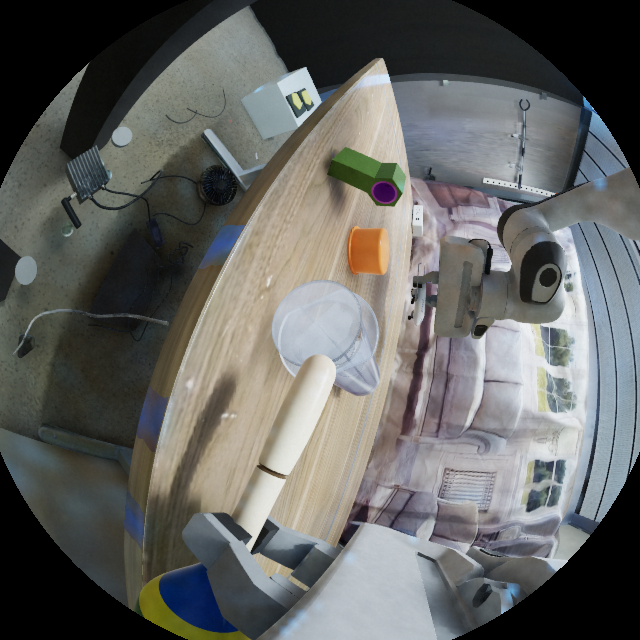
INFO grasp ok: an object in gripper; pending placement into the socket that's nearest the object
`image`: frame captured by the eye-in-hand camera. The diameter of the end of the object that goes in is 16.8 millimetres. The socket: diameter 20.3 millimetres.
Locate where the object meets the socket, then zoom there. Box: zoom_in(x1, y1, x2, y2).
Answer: zoom_in(150, 140, 540, 530)
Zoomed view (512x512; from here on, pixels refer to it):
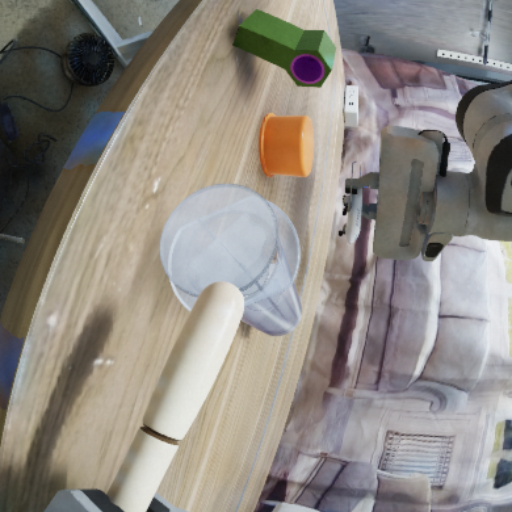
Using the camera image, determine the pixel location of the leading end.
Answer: [229, 285]
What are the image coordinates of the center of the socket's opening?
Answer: [307, 69]
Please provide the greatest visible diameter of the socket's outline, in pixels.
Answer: 29 px
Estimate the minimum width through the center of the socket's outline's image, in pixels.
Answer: 24 px
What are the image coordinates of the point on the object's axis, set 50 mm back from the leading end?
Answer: [167, 418]
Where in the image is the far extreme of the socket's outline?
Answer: [303, 80]
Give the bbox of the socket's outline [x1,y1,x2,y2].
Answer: [293, 56, 321, 81]
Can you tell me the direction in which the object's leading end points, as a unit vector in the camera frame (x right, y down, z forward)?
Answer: [0.39, -0.79, 0.48]
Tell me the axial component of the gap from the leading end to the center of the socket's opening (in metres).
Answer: 0.165 m
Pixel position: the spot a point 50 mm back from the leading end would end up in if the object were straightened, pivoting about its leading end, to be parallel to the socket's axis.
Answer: [175, 421]
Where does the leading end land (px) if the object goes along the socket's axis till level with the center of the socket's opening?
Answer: [308, 65]
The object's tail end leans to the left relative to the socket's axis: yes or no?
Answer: yes
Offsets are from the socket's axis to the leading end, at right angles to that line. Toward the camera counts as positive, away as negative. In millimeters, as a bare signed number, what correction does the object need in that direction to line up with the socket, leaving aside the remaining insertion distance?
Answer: -3
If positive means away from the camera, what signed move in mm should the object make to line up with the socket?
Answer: +3 mm
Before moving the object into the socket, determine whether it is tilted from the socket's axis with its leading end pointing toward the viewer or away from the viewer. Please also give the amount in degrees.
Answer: away, 0.8°
